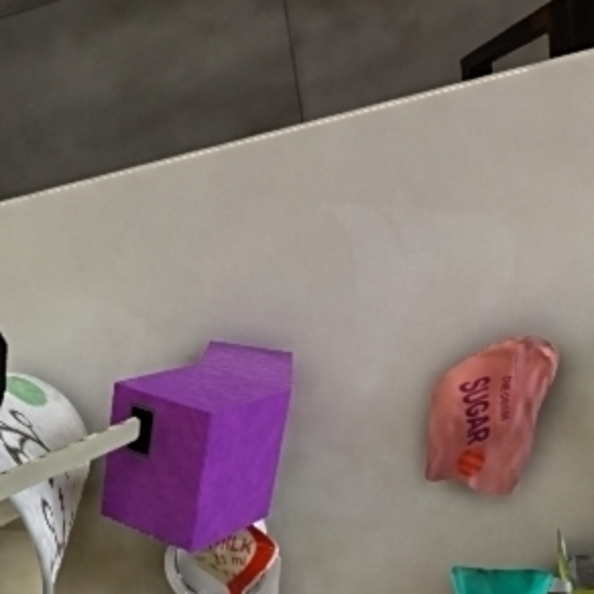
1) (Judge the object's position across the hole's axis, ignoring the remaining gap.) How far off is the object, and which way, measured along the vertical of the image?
1.1 mm toward the top

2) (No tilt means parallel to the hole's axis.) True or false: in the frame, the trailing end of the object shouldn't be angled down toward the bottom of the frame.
True

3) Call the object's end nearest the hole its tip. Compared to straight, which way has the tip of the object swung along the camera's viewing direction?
Away from the camera

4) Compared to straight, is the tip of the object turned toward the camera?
No

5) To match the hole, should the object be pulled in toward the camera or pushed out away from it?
Pushed out

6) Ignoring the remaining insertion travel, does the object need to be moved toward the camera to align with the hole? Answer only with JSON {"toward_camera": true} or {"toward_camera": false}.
{"toward_camera": false}
